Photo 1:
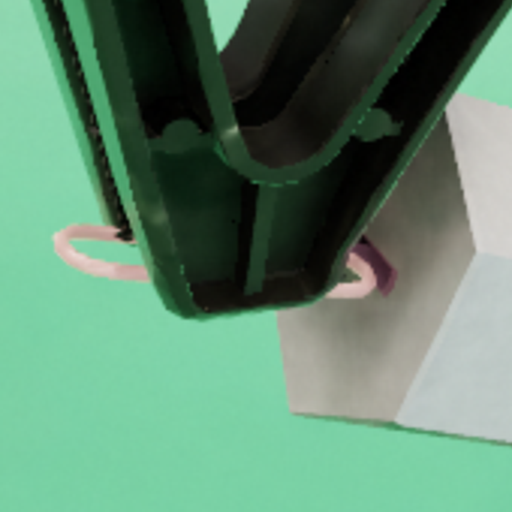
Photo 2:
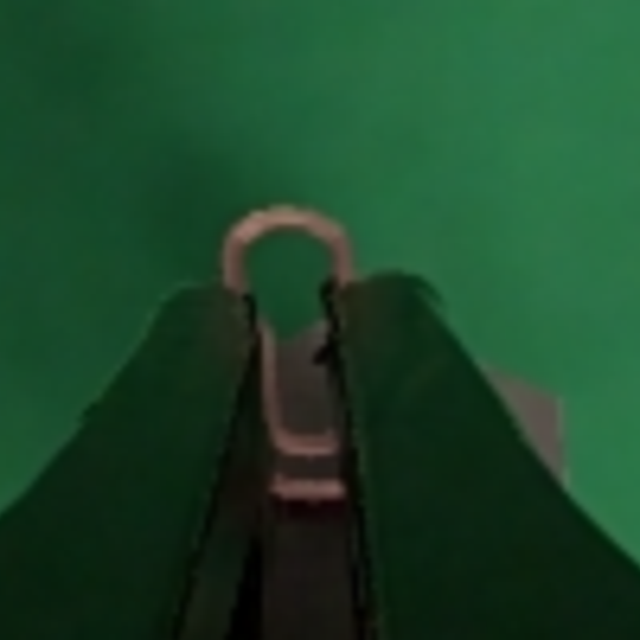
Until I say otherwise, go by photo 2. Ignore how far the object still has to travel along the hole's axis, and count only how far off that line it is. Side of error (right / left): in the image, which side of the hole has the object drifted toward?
Left
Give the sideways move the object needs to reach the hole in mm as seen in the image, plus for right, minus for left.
+2.6 mm
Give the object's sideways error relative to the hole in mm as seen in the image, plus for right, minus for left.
-2.6 mm
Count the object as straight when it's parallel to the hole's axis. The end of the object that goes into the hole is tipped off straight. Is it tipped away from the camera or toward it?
toward
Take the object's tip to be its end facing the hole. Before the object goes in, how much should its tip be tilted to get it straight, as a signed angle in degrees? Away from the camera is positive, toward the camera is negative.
+6°
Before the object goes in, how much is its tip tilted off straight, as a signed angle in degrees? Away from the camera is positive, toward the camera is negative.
-6°
